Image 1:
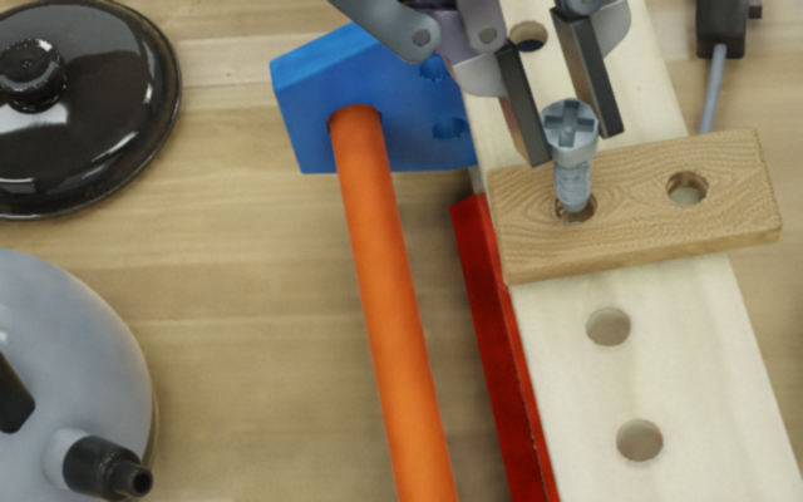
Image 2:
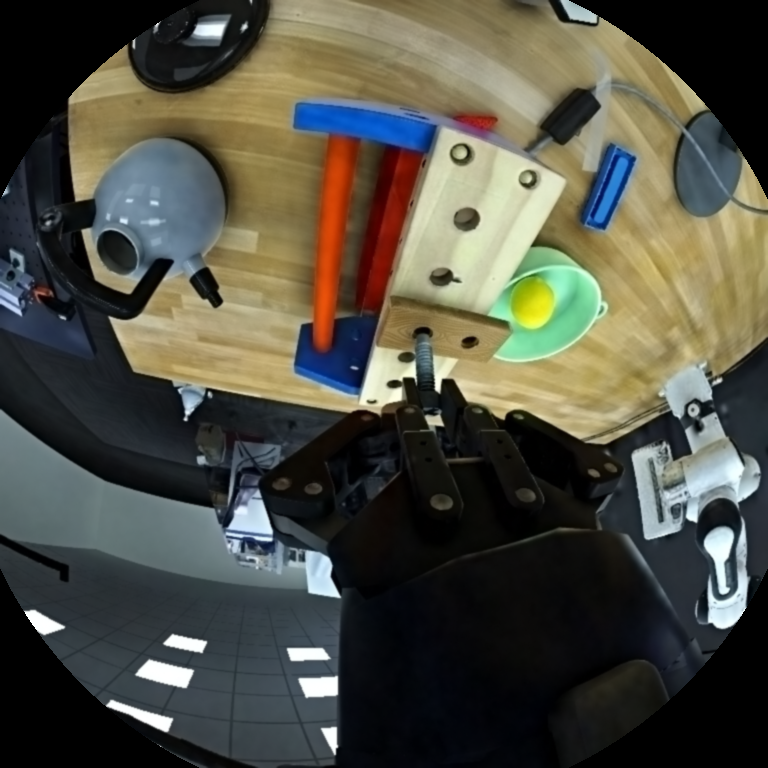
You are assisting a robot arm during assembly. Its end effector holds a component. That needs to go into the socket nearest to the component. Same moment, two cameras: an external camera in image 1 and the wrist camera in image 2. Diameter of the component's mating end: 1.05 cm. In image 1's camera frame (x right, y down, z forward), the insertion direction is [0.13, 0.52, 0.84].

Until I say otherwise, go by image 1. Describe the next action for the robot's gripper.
Swing the component's back end 7° farther from the camera, pivoting on its leading end. Then push it straight in.
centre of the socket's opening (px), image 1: (575, 205)
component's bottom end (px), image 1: (574, 201)
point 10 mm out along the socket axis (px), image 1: (573, 188)
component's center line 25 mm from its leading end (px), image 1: (571, 166)
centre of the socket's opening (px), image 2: (422, 334)
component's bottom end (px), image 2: (422, 336)
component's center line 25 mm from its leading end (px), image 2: (424, 370)
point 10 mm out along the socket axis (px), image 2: (424, 345)
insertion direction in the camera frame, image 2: [-0.04, -0.85, 0.52]
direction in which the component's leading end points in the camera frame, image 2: [0.01, -0.91, 0.42]
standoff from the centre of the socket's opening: 2.2 mm
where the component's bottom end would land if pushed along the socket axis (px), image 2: (422, 334)
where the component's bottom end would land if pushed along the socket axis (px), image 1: (574, 205)
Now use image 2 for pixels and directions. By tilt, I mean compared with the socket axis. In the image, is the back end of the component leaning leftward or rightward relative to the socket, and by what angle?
Leftward, 4°
